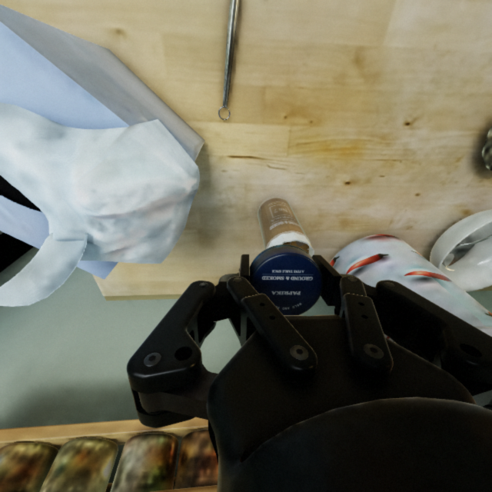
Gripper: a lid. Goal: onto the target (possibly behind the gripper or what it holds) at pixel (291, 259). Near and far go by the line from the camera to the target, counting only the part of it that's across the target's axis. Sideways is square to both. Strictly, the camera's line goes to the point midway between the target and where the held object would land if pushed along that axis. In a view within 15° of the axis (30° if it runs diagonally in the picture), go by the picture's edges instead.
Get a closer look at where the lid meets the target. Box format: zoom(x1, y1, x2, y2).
zoom(190, 170, 340, 320)
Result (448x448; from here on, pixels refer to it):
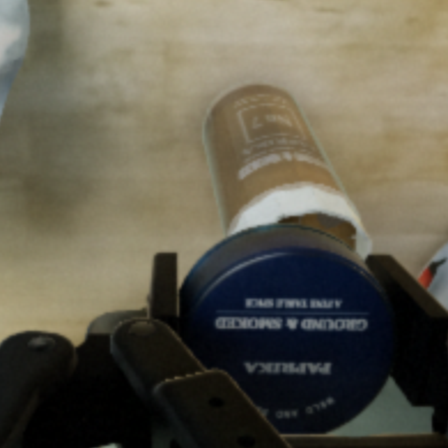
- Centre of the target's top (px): (303, 266)
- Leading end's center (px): (276, 319)
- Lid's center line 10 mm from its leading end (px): (283, 339)
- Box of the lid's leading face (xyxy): [174, 222, 379, 406]
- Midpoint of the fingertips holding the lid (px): (268, 281)
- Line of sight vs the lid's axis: 29°
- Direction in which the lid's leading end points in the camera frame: [-0.02, -0.33, 0.95]
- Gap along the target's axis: 44 mm
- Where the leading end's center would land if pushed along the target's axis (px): (246, 221)
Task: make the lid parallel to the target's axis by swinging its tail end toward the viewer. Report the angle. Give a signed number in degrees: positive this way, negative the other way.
-16
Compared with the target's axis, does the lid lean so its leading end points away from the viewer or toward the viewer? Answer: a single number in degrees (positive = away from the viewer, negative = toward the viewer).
16
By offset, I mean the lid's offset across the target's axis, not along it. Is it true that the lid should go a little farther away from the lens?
Yes
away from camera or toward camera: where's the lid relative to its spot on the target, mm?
toward camera, 25 mm
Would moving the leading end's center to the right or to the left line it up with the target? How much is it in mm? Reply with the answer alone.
12 mm right
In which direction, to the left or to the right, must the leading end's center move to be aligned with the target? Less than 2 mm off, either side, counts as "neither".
Right
